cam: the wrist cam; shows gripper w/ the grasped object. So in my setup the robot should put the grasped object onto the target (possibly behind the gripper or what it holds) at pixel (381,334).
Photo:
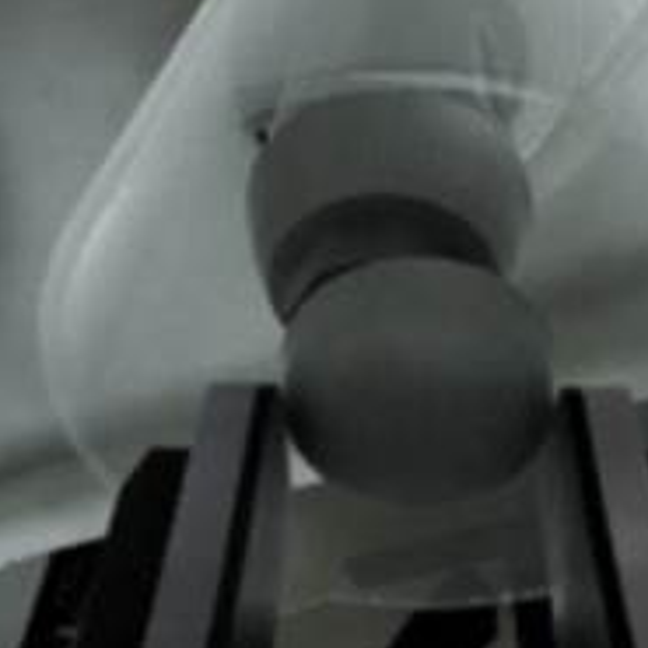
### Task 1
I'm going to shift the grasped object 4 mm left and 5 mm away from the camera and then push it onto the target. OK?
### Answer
Yes. It's already straight, so go ahead.
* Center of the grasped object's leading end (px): [417, 367]
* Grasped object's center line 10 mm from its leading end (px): [416, 435]
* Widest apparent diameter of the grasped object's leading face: 274 px
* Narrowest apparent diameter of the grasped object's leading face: 199 px
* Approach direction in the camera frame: [0.04, -0.72, 0.69]
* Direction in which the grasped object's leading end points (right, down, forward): [0.03, -0.71, 0.71]
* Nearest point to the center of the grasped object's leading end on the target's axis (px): [378, 400]
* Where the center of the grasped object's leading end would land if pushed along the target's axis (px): [418, 302]
